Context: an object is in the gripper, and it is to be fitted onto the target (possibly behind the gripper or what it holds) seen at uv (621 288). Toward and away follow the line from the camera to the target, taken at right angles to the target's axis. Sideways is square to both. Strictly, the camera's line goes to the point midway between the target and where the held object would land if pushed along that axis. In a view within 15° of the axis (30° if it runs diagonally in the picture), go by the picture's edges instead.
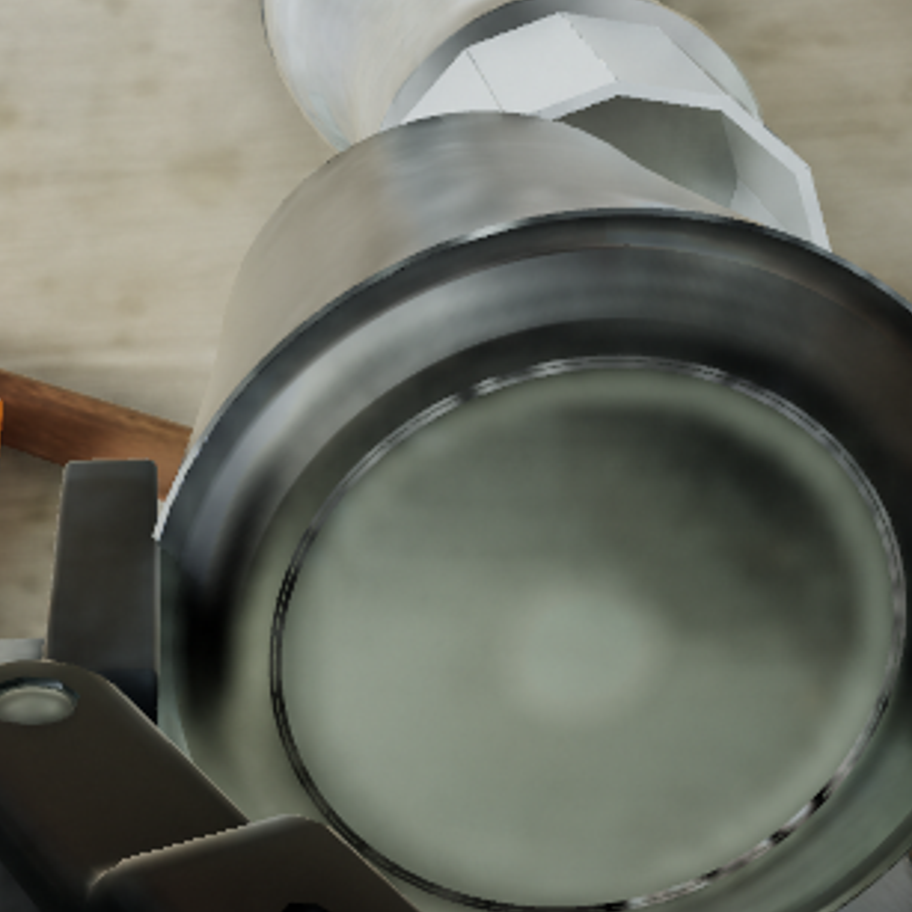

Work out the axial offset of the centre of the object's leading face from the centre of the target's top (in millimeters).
12 mm

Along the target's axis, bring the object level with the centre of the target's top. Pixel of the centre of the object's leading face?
(447, 312)

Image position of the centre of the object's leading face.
(462, 352)

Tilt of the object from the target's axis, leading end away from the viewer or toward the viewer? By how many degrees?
toward, 1 degree

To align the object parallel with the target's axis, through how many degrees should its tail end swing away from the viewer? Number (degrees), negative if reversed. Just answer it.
-1

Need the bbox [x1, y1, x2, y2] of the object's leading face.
[218, 109, 709, 572]

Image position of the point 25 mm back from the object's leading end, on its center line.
(505, 453)

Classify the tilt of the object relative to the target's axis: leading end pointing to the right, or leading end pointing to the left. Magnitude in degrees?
left, 1 degree

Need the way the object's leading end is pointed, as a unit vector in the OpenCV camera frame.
[0.01, -0.43, 0.90]

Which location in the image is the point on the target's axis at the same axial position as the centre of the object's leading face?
(645, 327)

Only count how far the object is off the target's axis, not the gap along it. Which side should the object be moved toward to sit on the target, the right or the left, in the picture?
right

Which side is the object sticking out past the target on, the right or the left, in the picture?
left

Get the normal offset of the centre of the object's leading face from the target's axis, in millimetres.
18 mm
